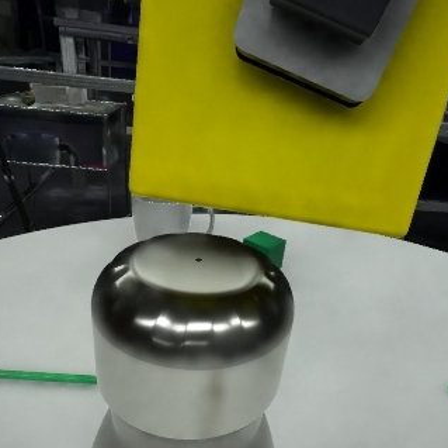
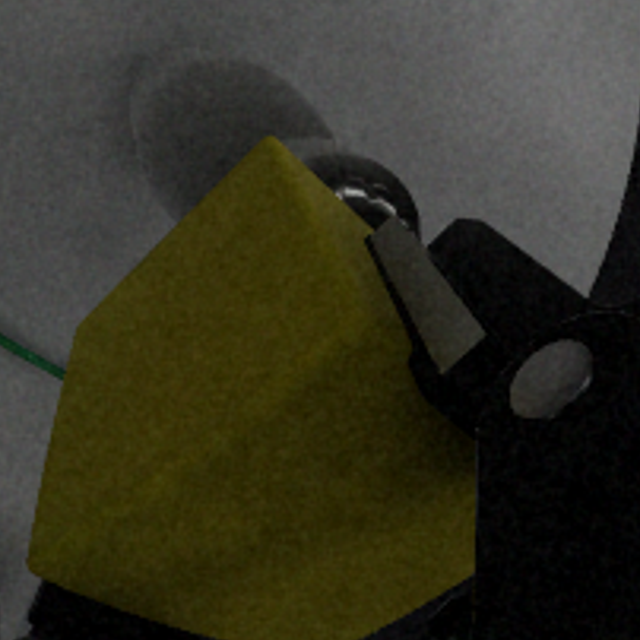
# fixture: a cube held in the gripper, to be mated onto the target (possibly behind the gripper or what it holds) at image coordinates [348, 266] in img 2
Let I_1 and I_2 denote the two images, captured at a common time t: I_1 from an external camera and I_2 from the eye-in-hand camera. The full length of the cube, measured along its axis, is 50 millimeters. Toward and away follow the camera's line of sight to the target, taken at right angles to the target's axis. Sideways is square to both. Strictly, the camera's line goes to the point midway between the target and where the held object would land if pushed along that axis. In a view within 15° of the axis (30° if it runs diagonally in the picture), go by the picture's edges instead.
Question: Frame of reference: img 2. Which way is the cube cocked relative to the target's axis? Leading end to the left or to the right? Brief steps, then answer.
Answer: Leading end at [267, 318]
50 mm back along its center line: [333, 559]
If it were straight, that would be at [397, 524]
The difference has a component of 71.7 px to the left
At about 8.88 px/mm, that's 71.7 / 8.88 = 8.1 mm
Its back end leans asin(8.1 / 50) = 9° that way, so its leading end points to the right
=> right

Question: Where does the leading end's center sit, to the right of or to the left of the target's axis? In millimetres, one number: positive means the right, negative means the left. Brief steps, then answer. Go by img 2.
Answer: Leading end at [267, 318], target at [348, 266]
Gap along the axis ≈ 10.1 mm
Pushed straight on, it lands at [253, 293]
Its miss has a component of 91.7 px to the left
Scale that way ≈ 5.04 px/mm
Offset = 91.7 / 5.04 = 18.2 mm
=> -18.2

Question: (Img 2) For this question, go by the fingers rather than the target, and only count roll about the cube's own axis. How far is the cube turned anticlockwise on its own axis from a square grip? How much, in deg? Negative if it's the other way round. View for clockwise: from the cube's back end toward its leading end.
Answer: +2
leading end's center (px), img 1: [263, 195]
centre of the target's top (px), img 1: [199, 260]
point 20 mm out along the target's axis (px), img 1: [205, 163]
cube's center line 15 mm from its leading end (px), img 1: [275, 128]
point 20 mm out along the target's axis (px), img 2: [394, 310]
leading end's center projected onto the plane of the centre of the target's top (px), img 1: [257, 235]

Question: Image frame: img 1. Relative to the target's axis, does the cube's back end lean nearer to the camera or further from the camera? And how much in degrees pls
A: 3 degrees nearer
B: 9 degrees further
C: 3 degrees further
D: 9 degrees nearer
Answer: B

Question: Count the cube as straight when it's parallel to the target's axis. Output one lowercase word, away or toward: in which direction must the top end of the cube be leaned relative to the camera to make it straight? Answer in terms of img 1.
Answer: toward
